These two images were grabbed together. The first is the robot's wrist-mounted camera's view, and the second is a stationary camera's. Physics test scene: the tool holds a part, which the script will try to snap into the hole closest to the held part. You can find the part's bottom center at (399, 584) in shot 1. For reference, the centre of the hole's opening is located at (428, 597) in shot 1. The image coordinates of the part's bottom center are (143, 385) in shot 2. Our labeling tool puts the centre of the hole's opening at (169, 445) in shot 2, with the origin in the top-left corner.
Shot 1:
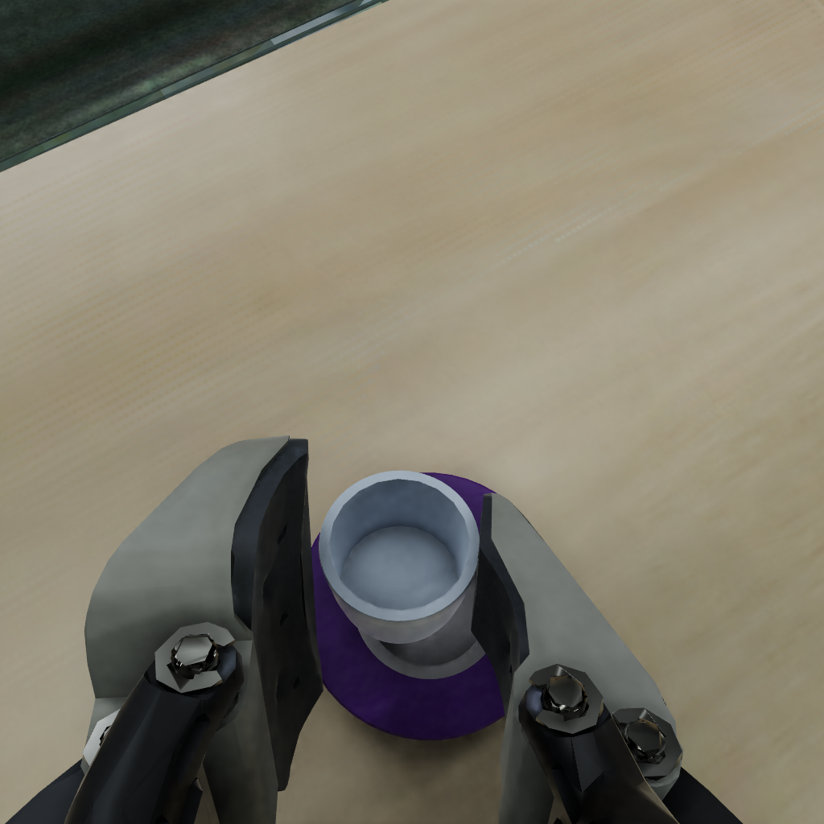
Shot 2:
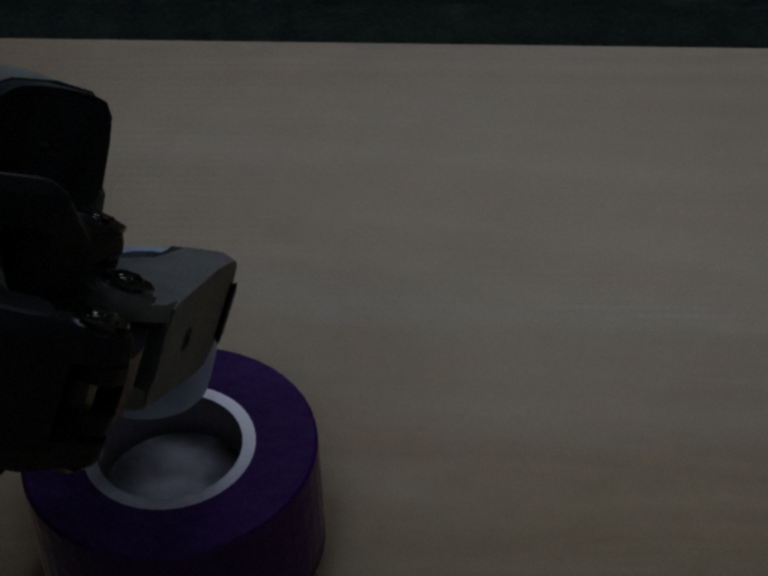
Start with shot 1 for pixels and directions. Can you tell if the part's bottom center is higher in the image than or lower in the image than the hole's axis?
higher
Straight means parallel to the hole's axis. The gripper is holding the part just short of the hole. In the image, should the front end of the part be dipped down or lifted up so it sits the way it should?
up
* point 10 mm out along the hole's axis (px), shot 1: (430, 593)
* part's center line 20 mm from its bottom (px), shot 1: (399, 546)
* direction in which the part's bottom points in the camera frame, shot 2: [-0.10, 0.86, 0.50]
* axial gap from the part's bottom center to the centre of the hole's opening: 11.3 mm
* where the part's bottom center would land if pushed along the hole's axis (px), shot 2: (150, 427)
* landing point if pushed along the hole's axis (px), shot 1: (399, 590)
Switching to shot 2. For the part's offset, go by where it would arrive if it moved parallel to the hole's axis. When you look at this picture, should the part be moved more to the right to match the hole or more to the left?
right
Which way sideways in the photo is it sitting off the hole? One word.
left
